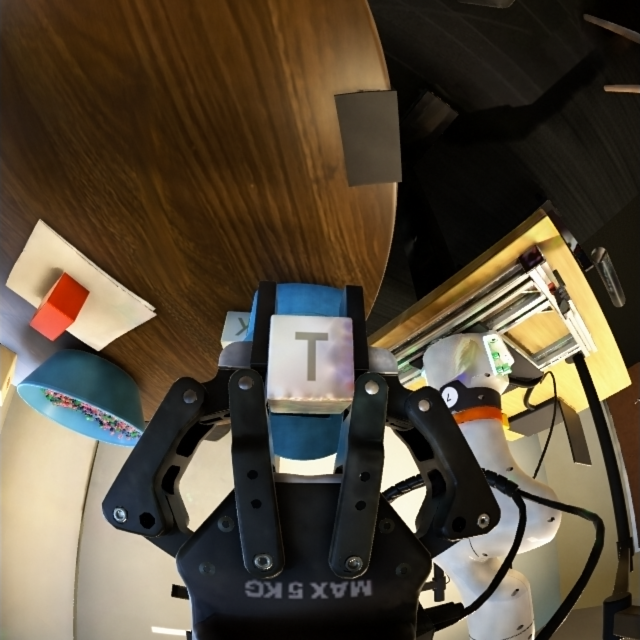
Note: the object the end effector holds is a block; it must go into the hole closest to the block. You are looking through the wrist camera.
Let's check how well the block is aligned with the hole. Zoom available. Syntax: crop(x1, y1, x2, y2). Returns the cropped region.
crop(250, 300, 380, 430)
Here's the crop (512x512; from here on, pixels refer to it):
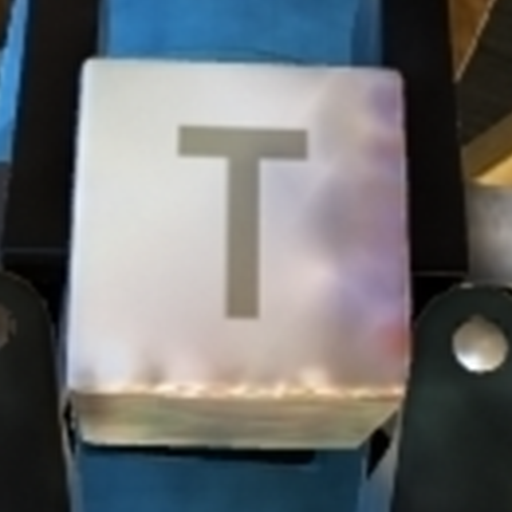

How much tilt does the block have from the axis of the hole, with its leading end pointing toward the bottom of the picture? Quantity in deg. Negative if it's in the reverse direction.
10

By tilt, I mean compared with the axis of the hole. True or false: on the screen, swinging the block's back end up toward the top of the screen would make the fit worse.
True

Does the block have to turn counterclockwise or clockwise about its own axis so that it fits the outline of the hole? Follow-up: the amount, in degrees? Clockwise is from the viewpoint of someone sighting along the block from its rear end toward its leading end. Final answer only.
3° clockwise

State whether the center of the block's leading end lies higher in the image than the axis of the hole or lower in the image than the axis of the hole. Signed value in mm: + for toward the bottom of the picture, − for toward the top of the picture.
-2

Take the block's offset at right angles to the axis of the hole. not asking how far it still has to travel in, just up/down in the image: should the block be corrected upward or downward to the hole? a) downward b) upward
a

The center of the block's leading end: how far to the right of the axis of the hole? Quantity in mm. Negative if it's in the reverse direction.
1

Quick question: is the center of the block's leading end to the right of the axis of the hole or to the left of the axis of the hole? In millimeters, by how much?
1 mm right
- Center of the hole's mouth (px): (211, 336)
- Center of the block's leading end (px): (222, 307)
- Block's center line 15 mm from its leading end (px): (229, 269)
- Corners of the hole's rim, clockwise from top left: (98, 199), (342, 218), (327, 471), (77, 454)
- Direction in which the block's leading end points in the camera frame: [-0.08, 0.41, 0.91]
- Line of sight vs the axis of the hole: 3°

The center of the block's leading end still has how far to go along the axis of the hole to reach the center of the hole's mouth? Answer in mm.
Can't tell exactly from nearly end-on: probably 14 to 32 mm. A look from the side would settle it.
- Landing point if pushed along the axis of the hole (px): (215, 318)
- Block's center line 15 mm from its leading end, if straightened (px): (228, 296)
